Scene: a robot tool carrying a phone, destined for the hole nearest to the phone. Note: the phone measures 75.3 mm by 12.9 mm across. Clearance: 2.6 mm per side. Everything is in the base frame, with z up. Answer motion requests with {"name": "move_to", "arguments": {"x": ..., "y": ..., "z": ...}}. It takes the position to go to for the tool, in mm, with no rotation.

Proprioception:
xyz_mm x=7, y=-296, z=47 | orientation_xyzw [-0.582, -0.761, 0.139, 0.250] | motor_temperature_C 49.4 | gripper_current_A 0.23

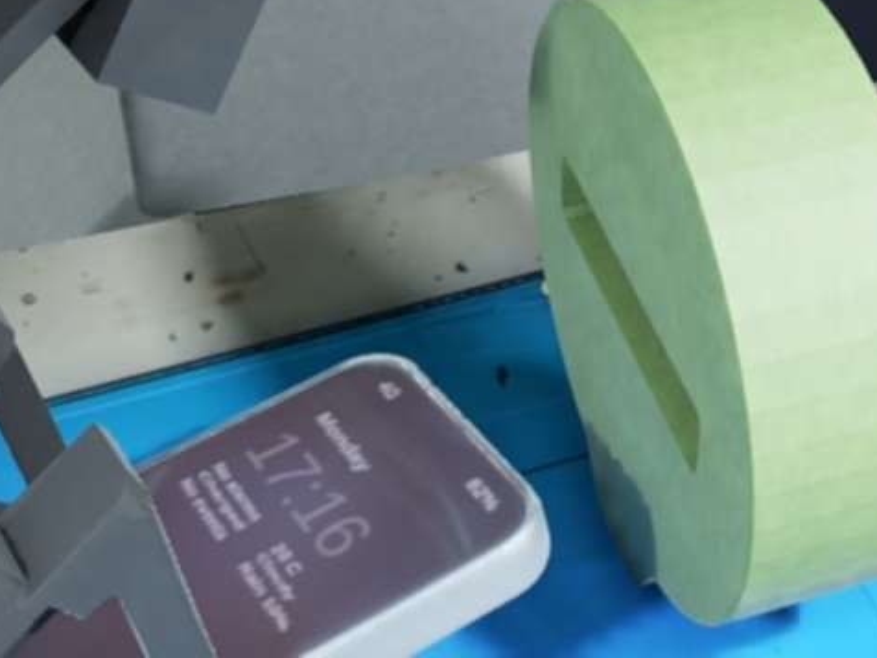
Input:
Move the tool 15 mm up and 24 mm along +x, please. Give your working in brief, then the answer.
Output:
Now at x=7, y=-296, z=47
Move by x=24, y=0, z=15
x: 7 + 24 = 31
y: -296 + 0 = -296
z: 47 + 15 = 62
Answer: {"name": "move_to", "arguments": {"x": 31, "y": -296, "z": 62}}
